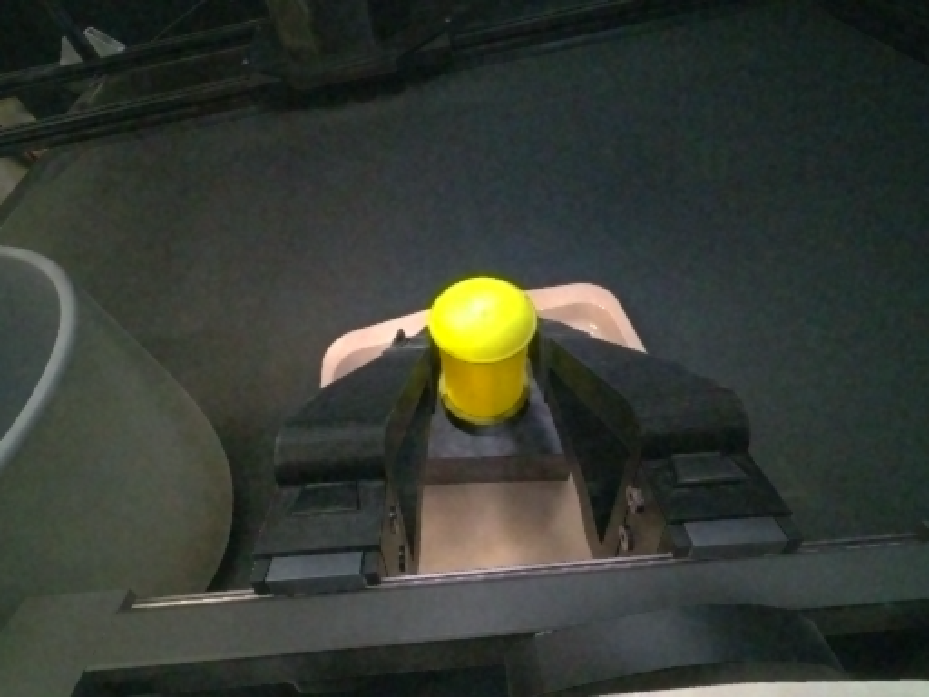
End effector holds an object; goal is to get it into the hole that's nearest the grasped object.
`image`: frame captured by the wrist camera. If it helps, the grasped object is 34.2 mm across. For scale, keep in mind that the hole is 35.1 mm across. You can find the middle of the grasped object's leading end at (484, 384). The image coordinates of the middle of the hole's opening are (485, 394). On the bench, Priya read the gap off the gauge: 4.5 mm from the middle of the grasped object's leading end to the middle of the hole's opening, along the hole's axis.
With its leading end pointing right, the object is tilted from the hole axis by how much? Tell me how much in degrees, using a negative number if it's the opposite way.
-4.3

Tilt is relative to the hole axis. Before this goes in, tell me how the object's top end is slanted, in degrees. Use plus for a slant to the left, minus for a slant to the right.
-4.3°
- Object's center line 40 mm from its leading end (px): (482, 319)
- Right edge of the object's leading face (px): (528, 378)
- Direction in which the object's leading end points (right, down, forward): [0.05, 0.57, 0.82]
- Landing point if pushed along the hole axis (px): (485, 390)
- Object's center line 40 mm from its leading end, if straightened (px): (472, 317)
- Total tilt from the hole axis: 4.7 degrees
